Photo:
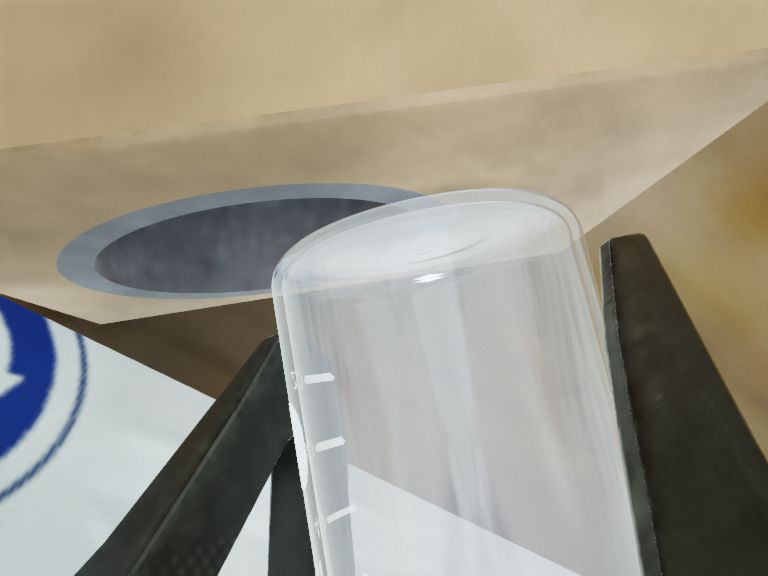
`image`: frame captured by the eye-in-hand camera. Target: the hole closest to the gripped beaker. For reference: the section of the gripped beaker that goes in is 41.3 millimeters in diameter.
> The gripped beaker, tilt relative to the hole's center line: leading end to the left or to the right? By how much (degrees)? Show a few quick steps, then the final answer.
Leading end at (418, 235)
30 mm back along its center line: (464, 459)
If it were straight, that would be at (460, 460)
The difference has a component of 3.8 px to the right
At about 7.81 px/mm, that's 3.8 / 7.81 = 0.5 mm
Its tail end leans asin(0.5 / 30) = 1° that way, so its leading end points to the left
Final answer: left, 1 degree
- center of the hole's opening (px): (268, 255)
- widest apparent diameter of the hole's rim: 330 px
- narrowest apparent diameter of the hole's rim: 87 px
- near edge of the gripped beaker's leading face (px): (434, 185)
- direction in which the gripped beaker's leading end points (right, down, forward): [-0.18, -0.97, 0.18]
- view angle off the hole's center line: 75 degrees
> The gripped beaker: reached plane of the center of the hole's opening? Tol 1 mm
yes
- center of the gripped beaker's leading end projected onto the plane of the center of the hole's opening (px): (418, 232)
